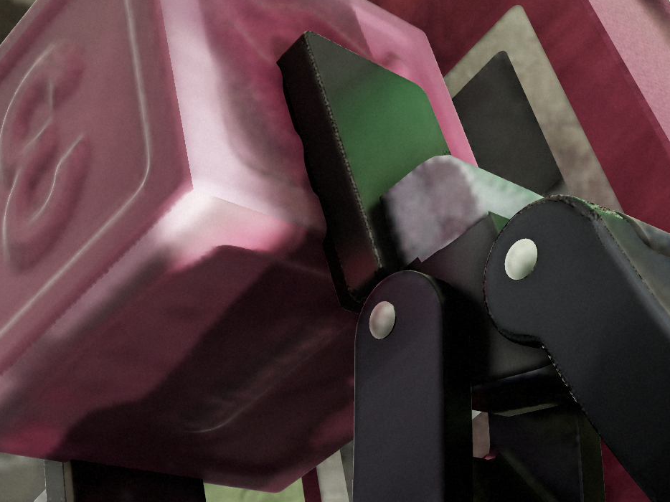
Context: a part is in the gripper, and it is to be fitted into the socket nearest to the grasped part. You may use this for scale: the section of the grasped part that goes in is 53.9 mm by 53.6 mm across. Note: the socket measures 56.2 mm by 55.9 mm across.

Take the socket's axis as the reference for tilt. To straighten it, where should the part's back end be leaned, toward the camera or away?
It should be leaned away from the camera.
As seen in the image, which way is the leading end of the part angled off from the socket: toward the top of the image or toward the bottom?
top
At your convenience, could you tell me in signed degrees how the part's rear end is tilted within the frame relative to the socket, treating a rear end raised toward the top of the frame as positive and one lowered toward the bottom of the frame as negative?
-3°
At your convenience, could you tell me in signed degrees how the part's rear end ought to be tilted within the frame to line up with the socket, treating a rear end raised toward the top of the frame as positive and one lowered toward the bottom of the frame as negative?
+3°
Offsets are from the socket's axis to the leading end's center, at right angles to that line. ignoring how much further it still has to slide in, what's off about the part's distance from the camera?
it's too far
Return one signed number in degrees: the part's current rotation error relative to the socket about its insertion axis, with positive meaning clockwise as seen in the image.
3
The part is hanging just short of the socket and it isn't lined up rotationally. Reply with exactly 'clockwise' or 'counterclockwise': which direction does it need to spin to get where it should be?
counterclockwise
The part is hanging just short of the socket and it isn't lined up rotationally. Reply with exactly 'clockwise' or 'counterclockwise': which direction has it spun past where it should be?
clockwise
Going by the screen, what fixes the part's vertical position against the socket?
Bring it higher
